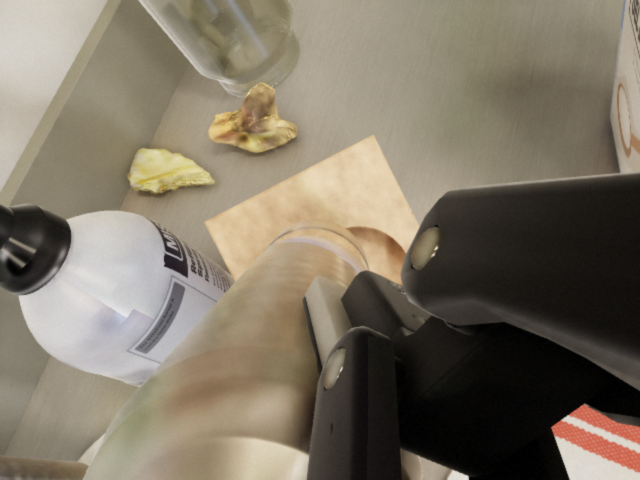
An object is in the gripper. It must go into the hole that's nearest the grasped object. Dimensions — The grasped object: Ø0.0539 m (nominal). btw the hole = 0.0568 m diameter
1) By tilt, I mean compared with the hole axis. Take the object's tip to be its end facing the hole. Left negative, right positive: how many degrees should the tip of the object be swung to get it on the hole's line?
5°
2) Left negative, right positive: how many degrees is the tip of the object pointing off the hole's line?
-5°
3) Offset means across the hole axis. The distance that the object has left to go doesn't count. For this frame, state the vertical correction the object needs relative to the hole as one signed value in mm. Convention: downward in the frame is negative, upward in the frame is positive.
-6.3 mm
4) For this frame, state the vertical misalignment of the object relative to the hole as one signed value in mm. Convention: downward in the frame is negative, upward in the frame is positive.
+6.3 mm
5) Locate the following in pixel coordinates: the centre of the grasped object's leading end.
[316, 270]
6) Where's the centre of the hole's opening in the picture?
[359, 279]
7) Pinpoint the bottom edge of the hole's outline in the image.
[358, 330]
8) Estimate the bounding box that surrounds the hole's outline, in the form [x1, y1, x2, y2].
[306, 226, 412, 330]
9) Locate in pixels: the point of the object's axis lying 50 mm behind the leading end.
[310, 293]
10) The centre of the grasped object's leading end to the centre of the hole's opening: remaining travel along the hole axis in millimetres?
Can't tell exactly from nearly end-on: about 0 to 29 mm. A look from the side would settle it.
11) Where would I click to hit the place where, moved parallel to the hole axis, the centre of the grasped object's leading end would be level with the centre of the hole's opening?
[318, 266]
